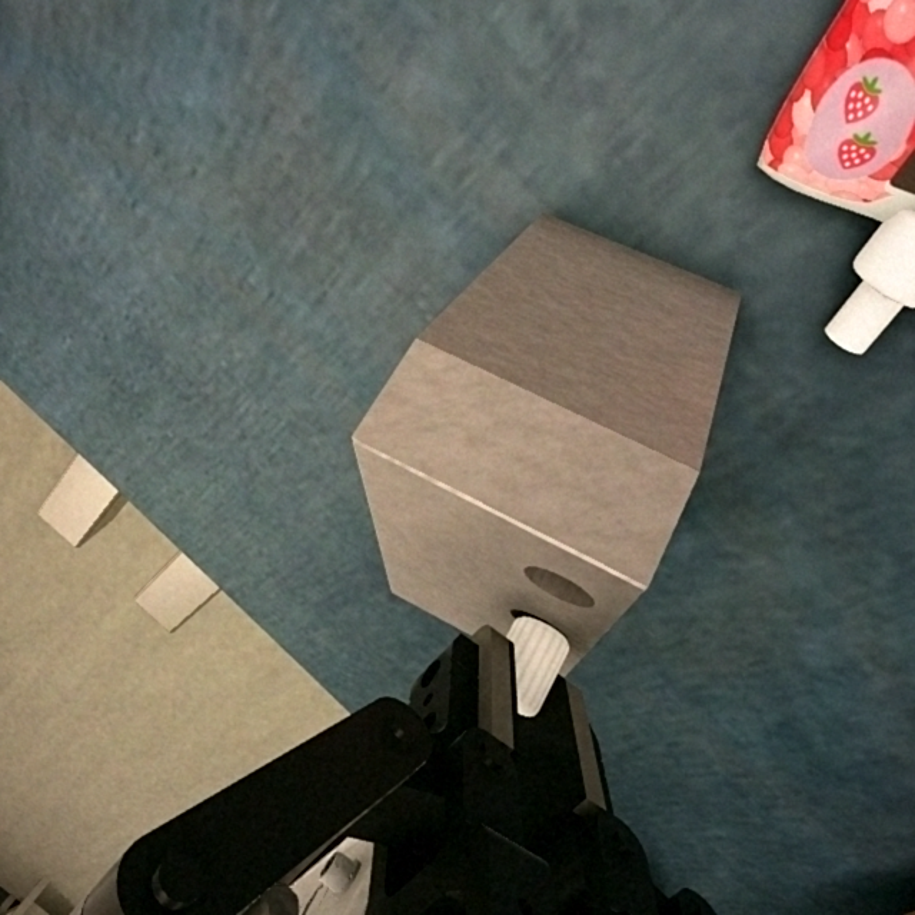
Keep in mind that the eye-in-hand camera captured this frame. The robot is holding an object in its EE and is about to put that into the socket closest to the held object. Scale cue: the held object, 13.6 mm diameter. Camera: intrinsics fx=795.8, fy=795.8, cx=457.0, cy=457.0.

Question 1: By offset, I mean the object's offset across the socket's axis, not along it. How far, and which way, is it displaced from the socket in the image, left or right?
1.5 mm right

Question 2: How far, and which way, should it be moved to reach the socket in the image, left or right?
1.5 mm left

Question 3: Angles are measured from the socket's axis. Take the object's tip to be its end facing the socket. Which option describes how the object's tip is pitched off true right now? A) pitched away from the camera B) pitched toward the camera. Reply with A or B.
A
